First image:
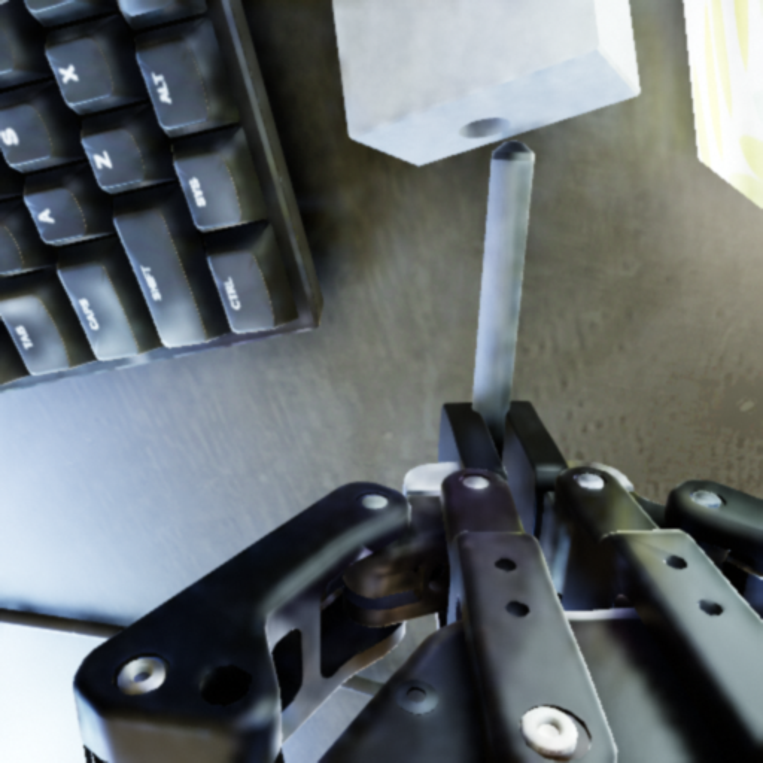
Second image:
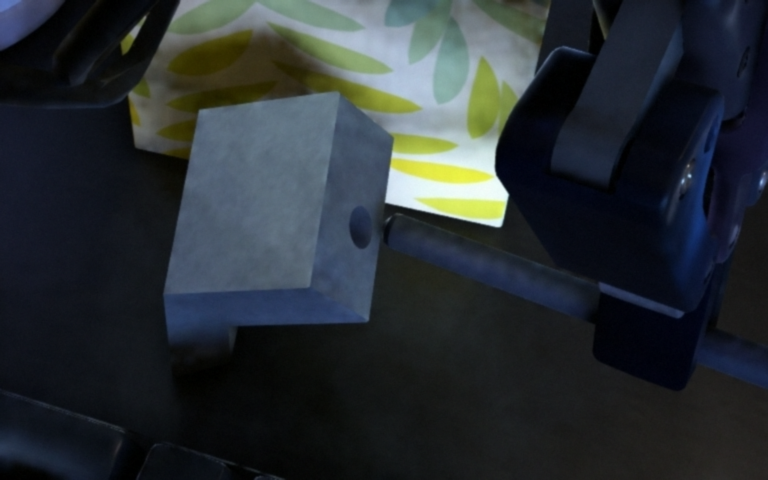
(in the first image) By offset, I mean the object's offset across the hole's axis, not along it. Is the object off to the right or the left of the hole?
It's off to the right.

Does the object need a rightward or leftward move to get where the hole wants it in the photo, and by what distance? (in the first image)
Leftward, 5 mm

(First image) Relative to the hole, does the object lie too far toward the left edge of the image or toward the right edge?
It lies too far toward the right edge.

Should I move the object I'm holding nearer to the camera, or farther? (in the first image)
I should move it nearer.

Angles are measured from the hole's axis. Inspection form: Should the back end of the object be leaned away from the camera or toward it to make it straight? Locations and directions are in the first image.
The back end should be leaned 19° toward the camera.

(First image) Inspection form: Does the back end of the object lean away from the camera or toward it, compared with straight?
The back end leans 19° away from the camera.

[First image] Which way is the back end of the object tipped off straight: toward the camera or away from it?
The back end is tipped away from the camera.

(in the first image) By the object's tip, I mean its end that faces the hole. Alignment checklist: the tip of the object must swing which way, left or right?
left

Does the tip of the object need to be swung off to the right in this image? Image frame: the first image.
No.

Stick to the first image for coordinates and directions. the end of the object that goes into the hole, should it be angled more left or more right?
left
